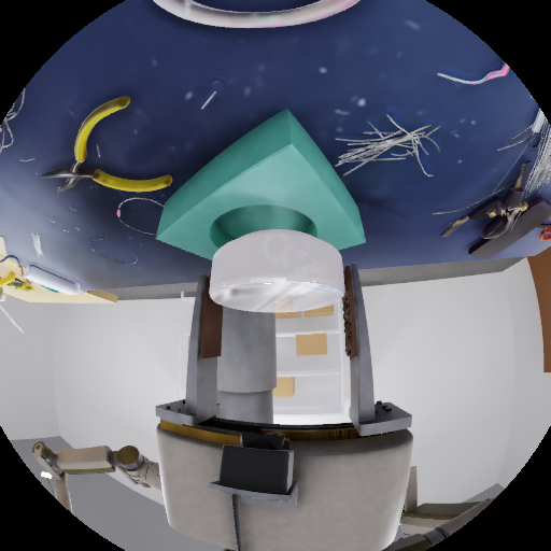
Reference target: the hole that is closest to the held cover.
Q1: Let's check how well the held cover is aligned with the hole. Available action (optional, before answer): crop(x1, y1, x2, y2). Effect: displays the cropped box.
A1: crop(140, 100, 430, 390)
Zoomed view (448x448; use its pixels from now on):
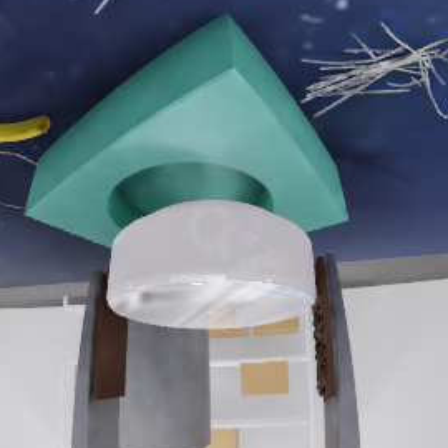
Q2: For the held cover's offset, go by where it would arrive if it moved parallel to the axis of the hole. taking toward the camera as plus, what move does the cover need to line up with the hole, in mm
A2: -17.1 mm
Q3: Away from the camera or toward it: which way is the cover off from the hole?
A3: toward
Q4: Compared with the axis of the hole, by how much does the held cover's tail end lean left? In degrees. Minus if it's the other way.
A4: +1.1
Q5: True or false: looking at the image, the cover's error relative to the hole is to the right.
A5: True
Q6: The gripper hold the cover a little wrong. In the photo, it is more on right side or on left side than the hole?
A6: Right side
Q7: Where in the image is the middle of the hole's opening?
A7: x=190, y=213
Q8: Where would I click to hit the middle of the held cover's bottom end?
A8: x=212, y=240
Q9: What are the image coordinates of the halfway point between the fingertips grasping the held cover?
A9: x=211, y=275
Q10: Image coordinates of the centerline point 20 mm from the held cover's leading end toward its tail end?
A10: x=212, y=287
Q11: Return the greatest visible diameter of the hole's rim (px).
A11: 167 px
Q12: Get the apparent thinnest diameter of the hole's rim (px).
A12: 85 px
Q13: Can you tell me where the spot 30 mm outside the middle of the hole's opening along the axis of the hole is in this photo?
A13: x=190, y=272
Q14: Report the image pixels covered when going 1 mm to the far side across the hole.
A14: 1.0
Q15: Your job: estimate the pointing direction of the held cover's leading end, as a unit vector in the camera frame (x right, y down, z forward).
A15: [0.00, -0.94, 0.34]
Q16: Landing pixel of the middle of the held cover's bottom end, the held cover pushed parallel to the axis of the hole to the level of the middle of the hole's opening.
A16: x=210, y=194
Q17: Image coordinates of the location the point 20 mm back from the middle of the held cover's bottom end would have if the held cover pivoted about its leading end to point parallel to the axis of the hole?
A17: x=213, y=287
